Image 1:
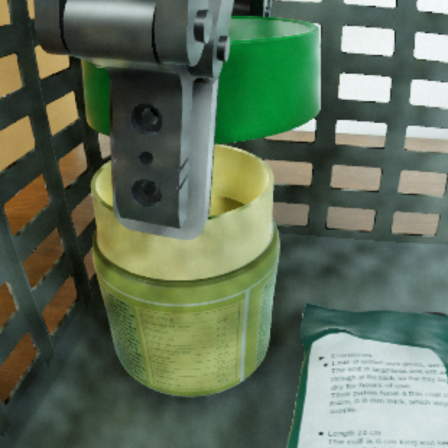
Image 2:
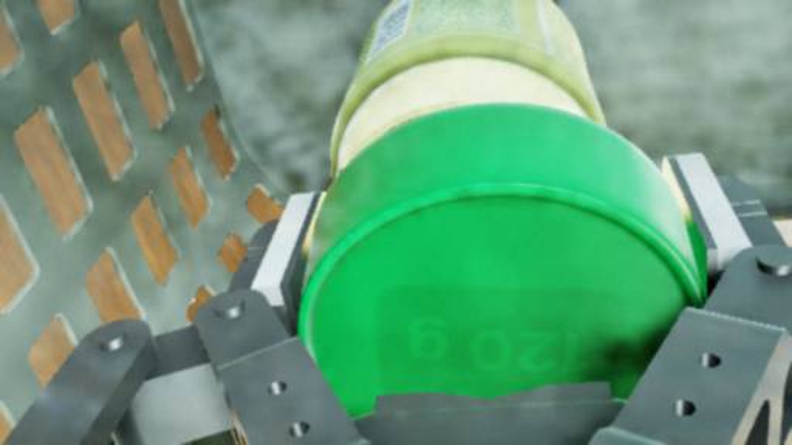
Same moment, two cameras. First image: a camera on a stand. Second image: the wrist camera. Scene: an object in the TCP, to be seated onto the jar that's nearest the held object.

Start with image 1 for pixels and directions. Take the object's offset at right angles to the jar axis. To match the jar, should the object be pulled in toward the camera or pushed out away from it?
Pushed out
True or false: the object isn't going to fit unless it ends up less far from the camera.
False
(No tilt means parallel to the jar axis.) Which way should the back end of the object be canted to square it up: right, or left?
It should be canted right.
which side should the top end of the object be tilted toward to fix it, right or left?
right
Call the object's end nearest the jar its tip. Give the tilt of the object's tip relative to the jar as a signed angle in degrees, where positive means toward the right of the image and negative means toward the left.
+2°
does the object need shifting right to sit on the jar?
no
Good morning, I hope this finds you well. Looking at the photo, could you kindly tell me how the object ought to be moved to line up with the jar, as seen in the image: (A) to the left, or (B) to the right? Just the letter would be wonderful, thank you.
A
